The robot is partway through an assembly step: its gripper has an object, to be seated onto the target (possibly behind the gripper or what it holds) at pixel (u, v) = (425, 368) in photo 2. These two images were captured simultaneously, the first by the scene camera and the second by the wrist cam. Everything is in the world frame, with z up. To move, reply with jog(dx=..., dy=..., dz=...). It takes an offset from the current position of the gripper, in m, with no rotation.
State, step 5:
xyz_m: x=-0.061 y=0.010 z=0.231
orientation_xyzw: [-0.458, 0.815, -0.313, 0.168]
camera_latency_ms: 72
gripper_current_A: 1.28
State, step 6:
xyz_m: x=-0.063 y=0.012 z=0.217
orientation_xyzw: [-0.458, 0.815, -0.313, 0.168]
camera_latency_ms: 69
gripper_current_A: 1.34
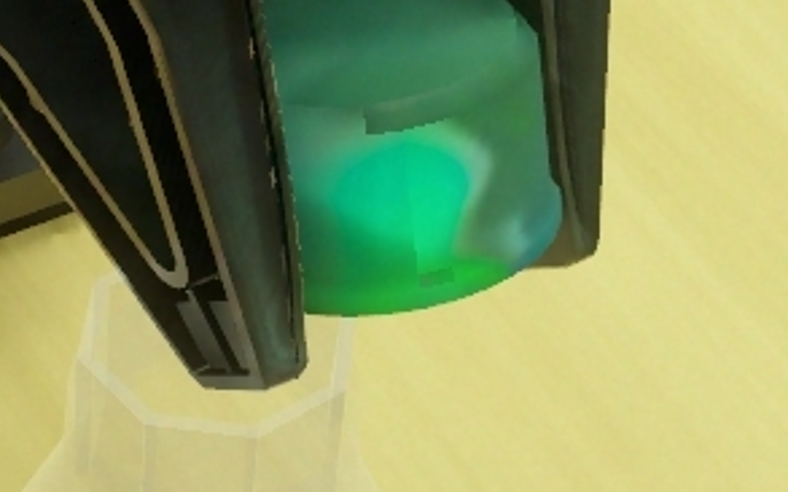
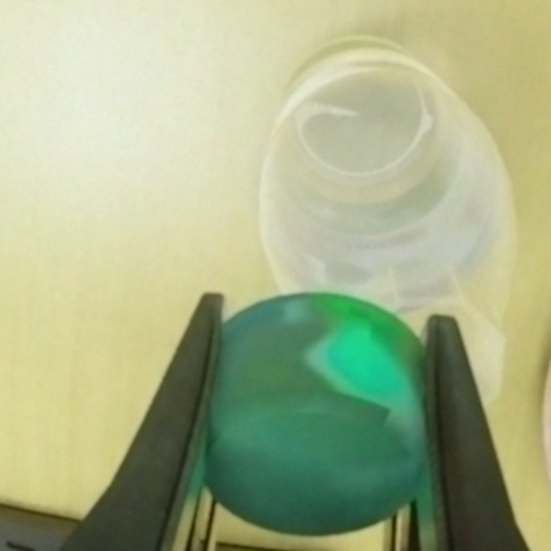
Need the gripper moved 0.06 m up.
jog(dx=0.000, dy=0.000, dz=0.060)
